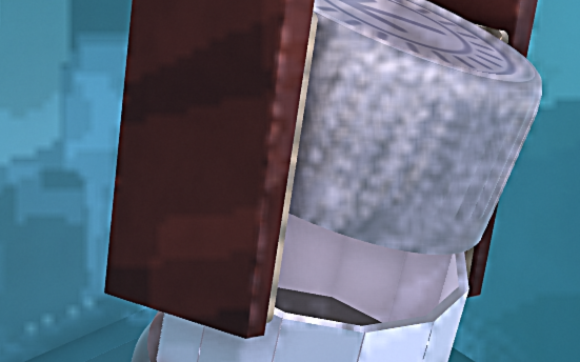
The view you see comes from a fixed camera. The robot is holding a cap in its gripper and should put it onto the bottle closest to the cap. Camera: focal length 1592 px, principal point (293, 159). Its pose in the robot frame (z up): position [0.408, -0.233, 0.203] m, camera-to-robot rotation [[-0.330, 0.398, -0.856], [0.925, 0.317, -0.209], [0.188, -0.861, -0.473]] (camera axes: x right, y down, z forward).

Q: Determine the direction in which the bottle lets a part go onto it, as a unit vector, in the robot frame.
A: [0.00, 0.00, -1.00]
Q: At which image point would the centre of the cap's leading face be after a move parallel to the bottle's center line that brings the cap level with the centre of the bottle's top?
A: (315, 213)
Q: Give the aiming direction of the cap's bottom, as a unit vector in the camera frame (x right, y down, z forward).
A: [-0.37, 0.89, 0.28]
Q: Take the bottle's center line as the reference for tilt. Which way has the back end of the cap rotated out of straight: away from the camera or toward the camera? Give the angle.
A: Away from the camera, 12°
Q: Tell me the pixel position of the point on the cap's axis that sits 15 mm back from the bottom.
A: (366, 74)
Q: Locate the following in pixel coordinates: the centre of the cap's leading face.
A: (324, 171)
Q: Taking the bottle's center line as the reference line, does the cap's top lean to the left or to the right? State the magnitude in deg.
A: 9 degrees right
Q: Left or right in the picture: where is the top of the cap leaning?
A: Right
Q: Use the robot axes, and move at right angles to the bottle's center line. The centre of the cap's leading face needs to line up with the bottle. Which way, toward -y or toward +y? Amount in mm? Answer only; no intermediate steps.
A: 3.7 mm +y
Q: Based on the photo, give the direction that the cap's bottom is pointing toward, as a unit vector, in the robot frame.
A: [0.23, -0.12, -0.97]
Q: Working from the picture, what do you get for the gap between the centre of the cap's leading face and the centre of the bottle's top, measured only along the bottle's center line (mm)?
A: 6.9
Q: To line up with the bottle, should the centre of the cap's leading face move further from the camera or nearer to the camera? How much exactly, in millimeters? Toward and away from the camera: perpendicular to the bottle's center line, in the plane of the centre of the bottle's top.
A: 7.1 mm nearer
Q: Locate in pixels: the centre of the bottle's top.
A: (325, 242)
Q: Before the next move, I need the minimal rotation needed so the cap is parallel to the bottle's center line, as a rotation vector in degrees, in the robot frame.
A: [7, 13, 0]
